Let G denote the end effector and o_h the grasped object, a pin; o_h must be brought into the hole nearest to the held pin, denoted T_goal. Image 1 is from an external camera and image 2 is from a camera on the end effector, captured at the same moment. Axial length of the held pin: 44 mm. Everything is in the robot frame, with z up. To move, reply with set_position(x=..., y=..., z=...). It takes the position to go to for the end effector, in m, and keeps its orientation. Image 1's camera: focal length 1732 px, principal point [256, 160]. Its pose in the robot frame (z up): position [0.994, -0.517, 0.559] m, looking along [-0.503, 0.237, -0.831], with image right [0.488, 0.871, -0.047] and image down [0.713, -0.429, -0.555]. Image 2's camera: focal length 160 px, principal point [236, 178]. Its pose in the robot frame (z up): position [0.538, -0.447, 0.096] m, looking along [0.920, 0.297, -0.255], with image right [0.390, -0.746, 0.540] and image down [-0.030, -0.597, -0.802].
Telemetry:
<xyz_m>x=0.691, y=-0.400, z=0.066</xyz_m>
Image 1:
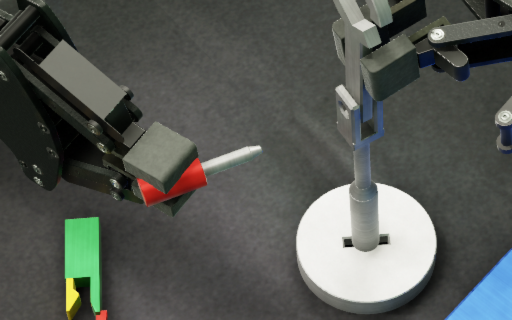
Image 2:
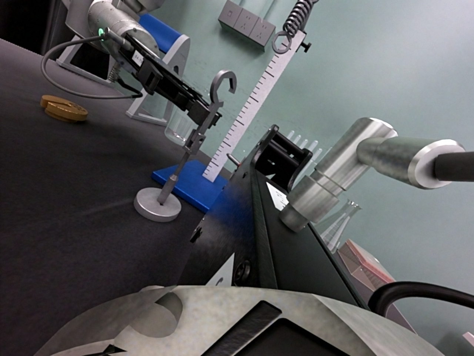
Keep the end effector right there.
set_position(x=0.691, y=-0.400, z=0.066)
